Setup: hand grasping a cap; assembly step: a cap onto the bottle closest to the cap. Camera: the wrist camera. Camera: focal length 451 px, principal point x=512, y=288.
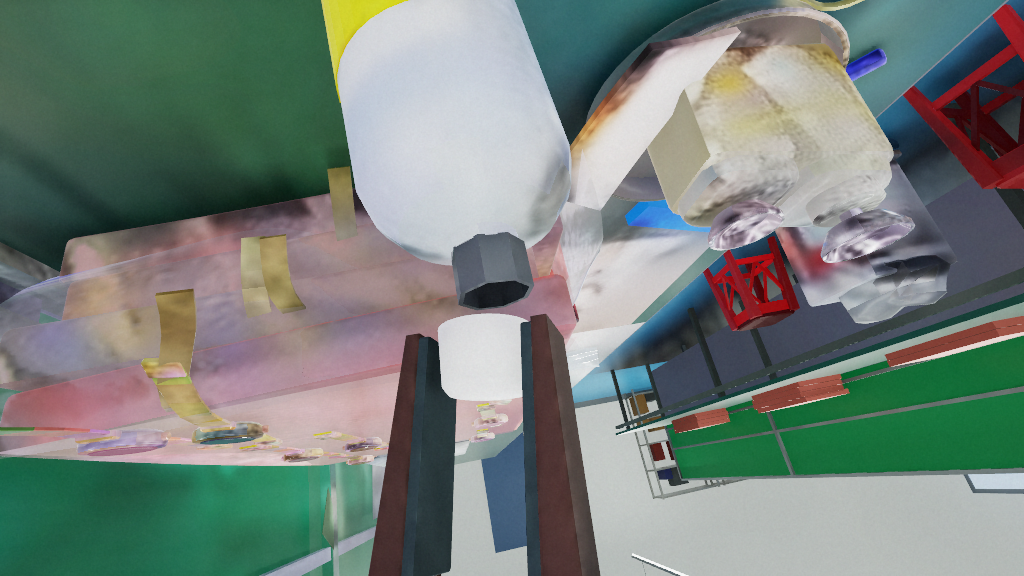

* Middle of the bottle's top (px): x=495, y=295
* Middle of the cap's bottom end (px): x=485, y=329
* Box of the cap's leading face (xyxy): [437, 313, 531, 343]
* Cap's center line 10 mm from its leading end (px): x=486, y=362
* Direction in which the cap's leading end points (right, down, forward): [-0.05, -0.92, 0.39]
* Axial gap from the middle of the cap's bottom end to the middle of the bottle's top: 8.5 mm
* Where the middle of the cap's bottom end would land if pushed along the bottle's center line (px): x=480, y=303
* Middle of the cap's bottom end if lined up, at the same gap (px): x=500, y=322
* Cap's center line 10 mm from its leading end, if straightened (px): x=490, y=362
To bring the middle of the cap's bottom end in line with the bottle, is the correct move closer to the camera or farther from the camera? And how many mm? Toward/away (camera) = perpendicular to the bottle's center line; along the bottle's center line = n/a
4.3 mm closer
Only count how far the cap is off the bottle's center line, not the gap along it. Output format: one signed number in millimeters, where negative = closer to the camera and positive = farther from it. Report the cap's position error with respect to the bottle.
4.3
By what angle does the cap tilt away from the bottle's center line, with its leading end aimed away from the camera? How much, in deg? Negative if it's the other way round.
1
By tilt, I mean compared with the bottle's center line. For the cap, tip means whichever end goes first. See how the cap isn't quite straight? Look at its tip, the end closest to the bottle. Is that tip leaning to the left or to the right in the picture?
Right
